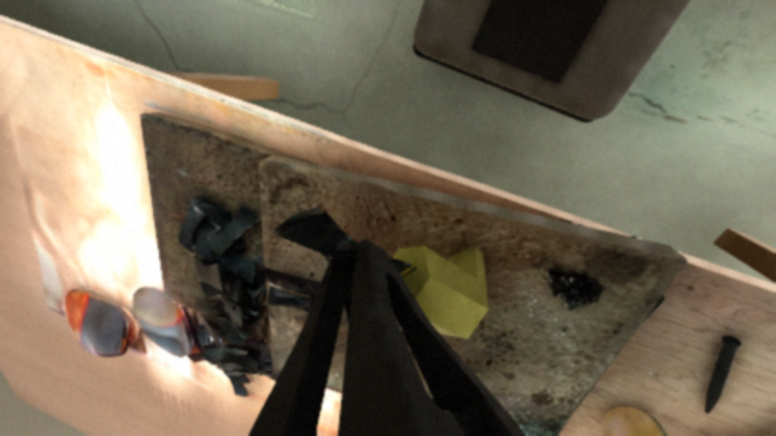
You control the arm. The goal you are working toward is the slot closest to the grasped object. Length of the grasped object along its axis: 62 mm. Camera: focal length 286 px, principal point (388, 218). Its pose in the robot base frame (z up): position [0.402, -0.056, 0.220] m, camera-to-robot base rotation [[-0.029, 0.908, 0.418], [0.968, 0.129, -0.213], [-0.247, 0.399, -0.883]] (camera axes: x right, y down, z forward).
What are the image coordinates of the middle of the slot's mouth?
(402, 277)
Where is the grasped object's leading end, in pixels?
(396, 274)
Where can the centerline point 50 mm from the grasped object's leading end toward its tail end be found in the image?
(318, 232)
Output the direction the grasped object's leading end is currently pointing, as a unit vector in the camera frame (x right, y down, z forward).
[0.56, 0.43, 0.71]
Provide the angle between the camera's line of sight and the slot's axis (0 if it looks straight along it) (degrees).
52 deg
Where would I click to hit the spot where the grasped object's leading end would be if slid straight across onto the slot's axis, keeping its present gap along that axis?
(396, 274)
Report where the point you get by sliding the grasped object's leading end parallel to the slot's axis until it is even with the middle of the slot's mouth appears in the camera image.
(401, 276)
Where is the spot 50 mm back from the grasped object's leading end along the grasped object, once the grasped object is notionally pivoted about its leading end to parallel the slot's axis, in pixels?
(302, 225)
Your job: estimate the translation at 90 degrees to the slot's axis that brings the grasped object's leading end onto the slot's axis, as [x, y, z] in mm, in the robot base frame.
[0.0, 0.3, 0.3]
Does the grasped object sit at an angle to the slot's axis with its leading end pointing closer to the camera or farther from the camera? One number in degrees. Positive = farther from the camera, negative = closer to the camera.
16
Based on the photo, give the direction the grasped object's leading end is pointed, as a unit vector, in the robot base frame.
[0.67, 0.44, -0.60]
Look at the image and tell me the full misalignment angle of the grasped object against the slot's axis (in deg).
16 deg
